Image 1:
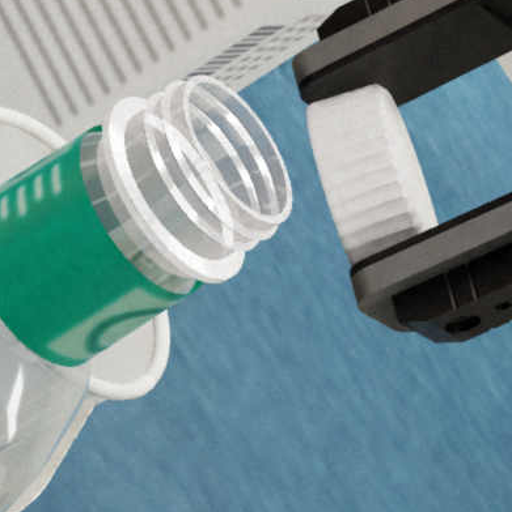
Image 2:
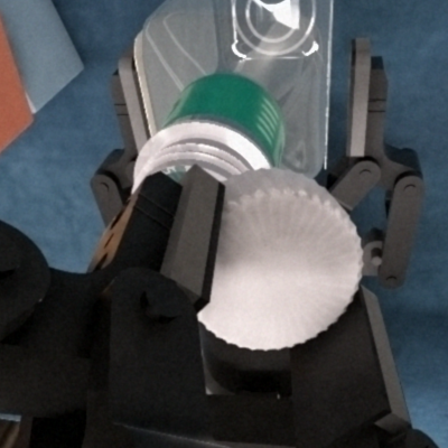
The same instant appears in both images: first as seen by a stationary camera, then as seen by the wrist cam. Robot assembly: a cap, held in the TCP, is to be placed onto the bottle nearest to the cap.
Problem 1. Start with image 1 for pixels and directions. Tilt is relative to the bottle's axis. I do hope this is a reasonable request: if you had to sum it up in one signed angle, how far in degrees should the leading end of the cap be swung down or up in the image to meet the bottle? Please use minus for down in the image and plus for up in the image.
-14°
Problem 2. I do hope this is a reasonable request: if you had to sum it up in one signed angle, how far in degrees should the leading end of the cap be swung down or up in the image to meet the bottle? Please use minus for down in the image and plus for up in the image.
-14°
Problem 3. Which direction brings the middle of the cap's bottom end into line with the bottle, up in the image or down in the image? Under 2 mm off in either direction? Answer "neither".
Up
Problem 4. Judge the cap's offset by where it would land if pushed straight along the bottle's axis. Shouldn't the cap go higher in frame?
Yes
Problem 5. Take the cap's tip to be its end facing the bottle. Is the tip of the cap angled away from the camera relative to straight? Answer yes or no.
no
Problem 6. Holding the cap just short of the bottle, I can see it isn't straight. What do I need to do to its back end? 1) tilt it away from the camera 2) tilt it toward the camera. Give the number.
2
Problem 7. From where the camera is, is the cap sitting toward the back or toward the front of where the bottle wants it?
back
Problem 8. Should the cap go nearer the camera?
Yes
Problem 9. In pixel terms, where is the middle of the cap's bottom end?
(340, 203)
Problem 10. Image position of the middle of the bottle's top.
(238, 148)
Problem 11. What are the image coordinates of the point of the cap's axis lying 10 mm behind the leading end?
(393, 185)
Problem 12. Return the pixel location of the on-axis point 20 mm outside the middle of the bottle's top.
(326, 92)
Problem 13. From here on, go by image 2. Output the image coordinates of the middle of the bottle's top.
(193, 223)
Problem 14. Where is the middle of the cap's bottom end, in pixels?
(264, 249)
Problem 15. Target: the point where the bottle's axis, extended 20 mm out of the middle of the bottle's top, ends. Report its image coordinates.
(173, 276)
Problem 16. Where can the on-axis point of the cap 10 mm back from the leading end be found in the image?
(273, 269)
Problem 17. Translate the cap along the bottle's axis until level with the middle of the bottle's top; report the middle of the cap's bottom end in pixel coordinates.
(269, 225)
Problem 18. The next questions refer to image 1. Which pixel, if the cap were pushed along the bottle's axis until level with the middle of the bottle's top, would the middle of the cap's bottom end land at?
(299, 228)
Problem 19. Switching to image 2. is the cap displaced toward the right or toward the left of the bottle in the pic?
toward the right
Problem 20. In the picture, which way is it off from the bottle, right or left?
right
